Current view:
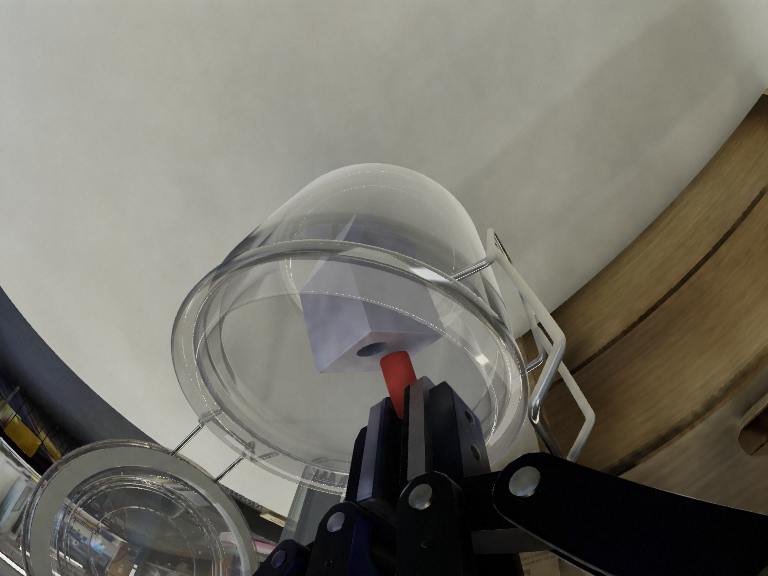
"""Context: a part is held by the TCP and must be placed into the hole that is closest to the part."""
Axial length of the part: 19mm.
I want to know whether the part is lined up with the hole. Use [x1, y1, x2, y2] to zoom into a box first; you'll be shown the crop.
[330, 300, 440, 410]
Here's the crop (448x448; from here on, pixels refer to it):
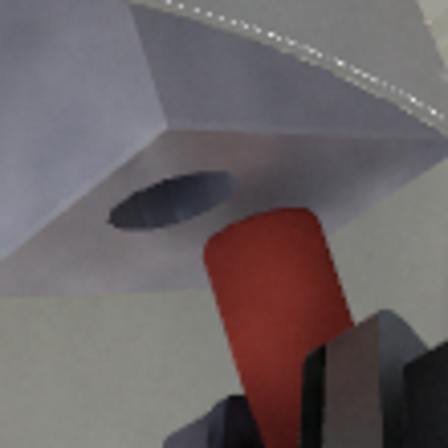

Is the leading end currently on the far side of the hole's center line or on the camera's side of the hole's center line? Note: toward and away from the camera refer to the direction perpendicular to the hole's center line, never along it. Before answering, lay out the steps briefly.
Leading end at (257, 229), hole at (173, 202)
Gap along the axis ≈ 2.5 mm
Pushed straight in, it lands at (247, 200)
Its miss has a component of 21.0 px away from the camera
Scale that way ≈ 4.3 px/mm
Offset = 21.0 / 4.3 = 4.9 mm
=> Far side

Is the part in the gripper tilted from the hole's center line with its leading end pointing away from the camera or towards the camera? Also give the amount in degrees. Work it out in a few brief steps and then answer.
If it were straight, the part would be seen about 73° from end-on
It's seen about 73° from end-on
Its back end leans 73 - 73 = 0°
=> 0 degrees

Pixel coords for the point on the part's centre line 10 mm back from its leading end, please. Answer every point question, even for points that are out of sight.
(299, 350)

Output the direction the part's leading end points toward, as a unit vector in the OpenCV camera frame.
[-0.30, -0.83, 0.48]

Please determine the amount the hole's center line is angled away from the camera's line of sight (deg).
71 degrees

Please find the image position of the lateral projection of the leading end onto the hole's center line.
(183, 233)
